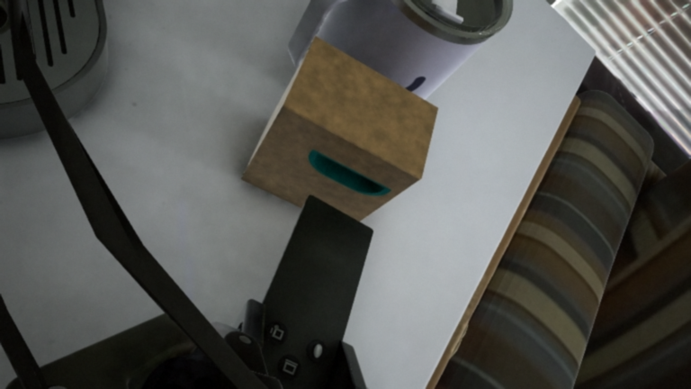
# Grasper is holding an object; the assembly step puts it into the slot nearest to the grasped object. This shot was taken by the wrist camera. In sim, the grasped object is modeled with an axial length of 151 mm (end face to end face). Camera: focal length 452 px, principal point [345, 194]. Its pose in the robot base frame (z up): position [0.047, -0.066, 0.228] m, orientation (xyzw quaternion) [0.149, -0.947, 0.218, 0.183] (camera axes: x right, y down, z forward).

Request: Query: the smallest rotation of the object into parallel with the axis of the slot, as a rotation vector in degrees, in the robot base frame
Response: [-9, 1, 4]

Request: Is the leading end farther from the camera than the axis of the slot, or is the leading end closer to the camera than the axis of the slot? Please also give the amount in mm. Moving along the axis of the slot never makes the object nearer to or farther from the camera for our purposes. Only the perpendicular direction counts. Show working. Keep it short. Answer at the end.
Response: Leading end at [336, 217], slot at [346, 176]
Gap along the axis ≈ 18.0 mm
Pushed straight in, it lands at [346, 188]
Its miss has a component of 10.9 px farther from the camera
Scale that way ≈ 0.99 px/mm
Offset = 10.9 / 0.99 = 11.0 mm
So: Farther, 11.0 mm

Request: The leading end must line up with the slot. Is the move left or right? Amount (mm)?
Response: Left, 2.1 mm

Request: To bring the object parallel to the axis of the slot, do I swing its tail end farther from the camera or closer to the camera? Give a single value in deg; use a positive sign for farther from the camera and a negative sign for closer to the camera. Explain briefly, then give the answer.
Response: Leading end at [336, 217]
50 mm back along its center line: [305, 304]
If it were straight, that would be at [305, 311]
The difference has a component of 4.7 px closer to the camera
At about 0.58 px/mm, that's 4.7 / 0.58 = 8.1 mm
Its tail end leans asin(8.1 / 50) = 9° that way, so its leading end points farther from the camera
So: 9

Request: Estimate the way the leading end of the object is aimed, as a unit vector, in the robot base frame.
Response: [-0.15, -0.98, -0.15]

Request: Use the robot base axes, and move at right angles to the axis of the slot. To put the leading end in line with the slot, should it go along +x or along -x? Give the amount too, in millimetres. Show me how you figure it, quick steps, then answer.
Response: Move right ≈ -2.1 mm, along [-0.96, 0.08, 0.27]
Move farther from the camera ≈ -11.1 mm, along [-0.27, 0.02, -0.96]
x: -2.1 × -0.96 + -11.1 × -0.27 = 5.0 mm
So: +x, 5.0 mm
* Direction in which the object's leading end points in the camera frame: [0.27, -0.73, 0.63]
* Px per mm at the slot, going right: 2.0
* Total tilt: 10°
